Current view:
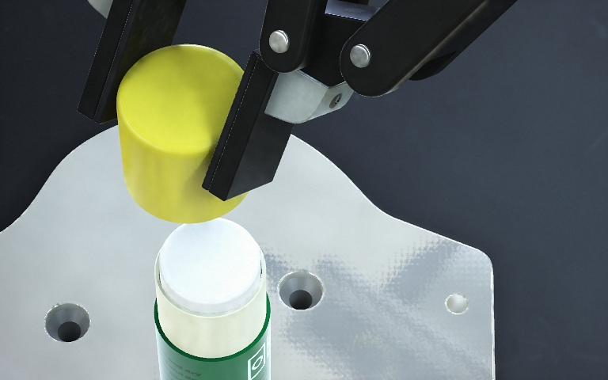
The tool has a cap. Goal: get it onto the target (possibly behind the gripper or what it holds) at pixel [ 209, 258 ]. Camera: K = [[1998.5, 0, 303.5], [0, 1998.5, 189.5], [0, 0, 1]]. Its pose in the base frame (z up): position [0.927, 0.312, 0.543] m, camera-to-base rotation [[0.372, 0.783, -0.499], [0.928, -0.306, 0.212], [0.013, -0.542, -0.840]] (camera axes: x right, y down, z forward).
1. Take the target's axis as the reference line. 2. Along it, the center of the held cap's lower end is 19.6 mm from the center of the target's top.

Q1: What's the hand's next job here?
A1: Move the cap 3.5 mm right and 13.2 mm toward the camera. Then slide it straight on.

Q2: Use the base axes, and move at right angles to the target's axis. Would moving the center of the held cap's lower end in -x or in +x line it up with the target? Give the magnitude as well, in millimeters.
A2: +x, 13.7 mm

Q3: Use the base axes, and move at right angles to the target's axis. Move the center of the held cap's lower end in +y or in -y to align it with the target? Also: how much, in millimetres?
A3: -y, 0.6 mm

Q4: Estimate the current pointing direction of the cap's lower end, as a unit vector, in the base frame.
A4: [0.01, 0.00, -1.00]

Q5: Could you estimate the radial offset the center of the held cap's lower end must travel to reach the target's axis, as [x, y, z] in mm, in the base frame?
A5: [13.7, -0.6, 0.0]
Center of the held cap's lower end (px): [189, 168]
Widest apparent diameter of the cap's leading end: 132 px
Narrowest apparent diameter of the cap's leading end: 109 px
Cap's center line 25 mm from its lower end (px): [185, 106]
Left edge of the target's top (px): [158, 261]
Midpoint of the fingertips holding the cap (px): [170, 156]
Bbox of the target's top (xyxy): [159, 215, 259, 302]
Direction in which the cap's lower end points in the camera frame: [-0.01, 0.55, 0.83]
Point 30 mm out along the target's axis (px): [206, 191]
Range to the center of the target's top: 48.3 cm
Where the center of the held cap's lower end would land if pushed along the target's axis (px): [192, 212]
